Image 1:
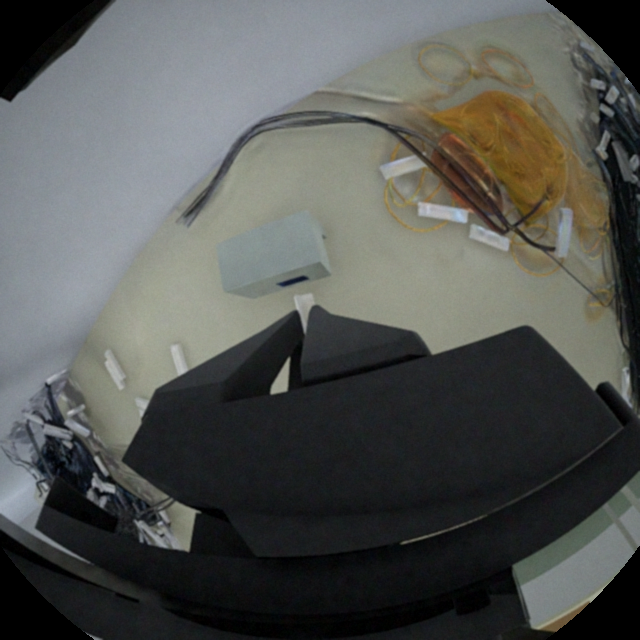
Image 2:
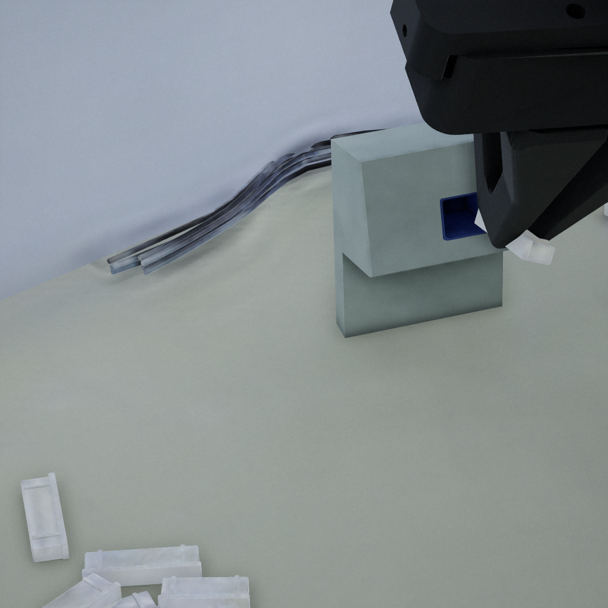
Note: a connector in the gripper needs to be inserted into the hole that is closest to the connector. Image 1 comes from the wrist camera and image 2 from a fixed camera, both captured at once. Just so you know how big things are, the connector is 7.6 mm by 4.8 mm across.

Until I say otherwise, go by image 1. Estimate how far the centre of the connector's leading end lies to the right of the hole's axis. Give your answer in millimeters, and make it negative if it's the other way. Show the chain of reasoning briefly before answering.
Leading end at (302, 294), hole at (293, 281)
Gap along the axis ≈ 7.1 mm
Pushed straight in, it lands at (299, 279)
Its miss has a component of 6.2 px right
Scale that way ≈ 2.22 px/mm
Offset = 6.2 / 2.22 = 2.8 mm
=> 2.8
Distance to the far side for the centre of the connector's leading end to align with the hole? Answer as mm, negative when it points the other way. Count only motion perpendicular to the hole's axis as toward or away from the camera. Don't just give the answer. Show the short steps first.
Image 1: leading end at (302, 294), hole at (293, 281)
Image 2: leading end at (490, 217), hole at (468, 215)
Let g be the gap along the axis, d the offset away from image 1's camera, and s the offset to the right in image 1
s ≈ 2.8 mm
In image 1 it looks 6.5 mm out along the axis: 0.97 g + 0.24 d = 6.5
In image 2 it looks -2.8 mm across the axis (down is positive): 0.86 d - 0.51 s = -2.8
Solving: g = 7.1 mm, d = -1.6 mm
=> 1.6
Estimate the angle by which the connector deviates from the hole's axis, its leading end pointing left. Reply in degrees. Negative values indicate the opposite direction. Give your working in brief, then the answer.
Leading end at (302, 294)
10 mm back along its center line: (308, 316)
If it were straight, that would be at (308, 316)
The difference has a component of 0.0 px right
At about 2.28 px/mm, that's 0.0 / 2.28 = 0.0 mm
Its rear end leans asin(0.0 / 10) = 0° that way
=> 0
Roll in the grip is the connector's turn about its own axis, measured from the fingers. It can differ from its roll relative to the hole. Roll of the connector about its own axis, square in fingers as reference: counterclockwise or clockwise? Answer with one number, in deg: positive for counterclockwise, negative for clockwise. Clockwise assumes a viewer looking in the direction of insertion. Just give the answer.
-16
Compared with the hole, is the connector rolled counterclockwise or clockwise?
Clockwise
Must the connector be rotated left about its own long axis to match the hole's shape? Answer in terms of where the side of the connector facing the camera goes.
Yes
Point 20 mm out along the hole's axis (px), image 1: (303, 324)
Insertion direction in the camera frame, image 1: [-0.24, -0.97, 0.08]
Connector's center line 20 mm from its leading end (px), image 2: (521, 239)
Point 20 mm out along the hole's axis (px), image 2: (498, 237)
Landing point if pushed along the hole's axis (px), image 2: (480, 209)
